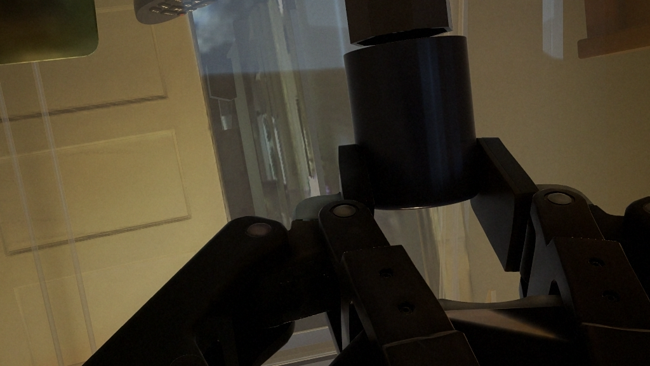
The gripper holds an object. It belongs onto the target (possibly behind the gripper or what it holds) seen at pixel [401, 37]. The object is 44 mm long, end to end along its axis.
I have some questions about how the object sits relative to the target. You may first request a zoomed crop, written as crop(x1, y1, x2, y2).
crop(260, 10, 540, 290)
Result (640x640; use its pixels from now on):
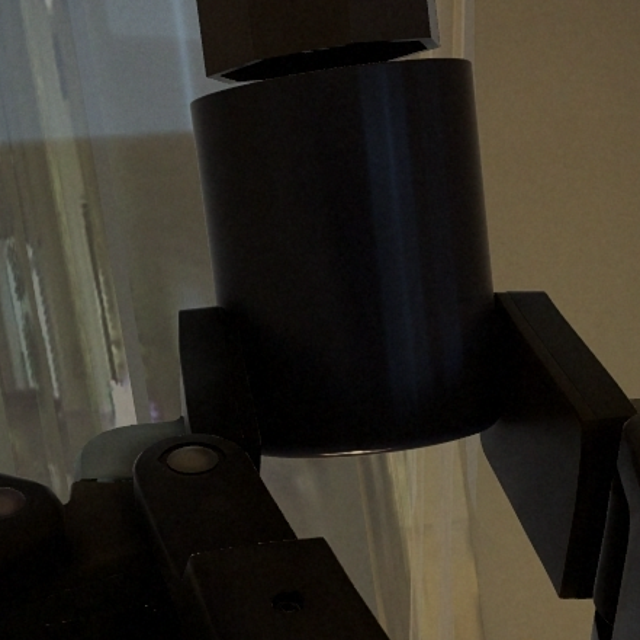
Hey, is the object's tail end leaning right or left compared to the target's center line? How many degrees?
0°
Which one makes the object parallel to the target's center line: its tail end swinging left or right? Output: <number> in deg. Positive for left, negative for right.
0
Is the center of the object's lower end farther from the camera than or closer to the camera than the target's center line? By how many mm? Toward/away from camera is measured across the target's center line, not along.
farther, 2 mm
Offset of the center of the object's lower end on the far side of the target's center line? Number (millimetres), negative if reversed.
2
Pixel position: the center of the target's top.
(324, 62)
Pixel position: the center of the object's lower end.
(328, 84)
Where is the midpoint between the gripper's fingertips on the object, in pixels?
(355, 373)
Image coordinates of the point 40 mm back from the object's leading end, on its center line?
(365, 404)
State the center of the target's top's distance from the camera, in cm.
16.9 cm
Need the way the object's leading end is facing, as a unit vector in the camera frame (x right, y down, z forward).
[-0.13, -0.99, -0.11]
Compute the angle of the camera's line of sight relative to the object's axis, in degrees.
84°
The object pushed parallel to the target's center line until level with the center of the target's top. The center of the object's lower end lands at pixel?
(325, 63)
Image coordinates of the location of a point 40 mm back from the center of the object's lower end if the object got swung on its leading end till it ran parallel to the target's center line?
(367, 403)
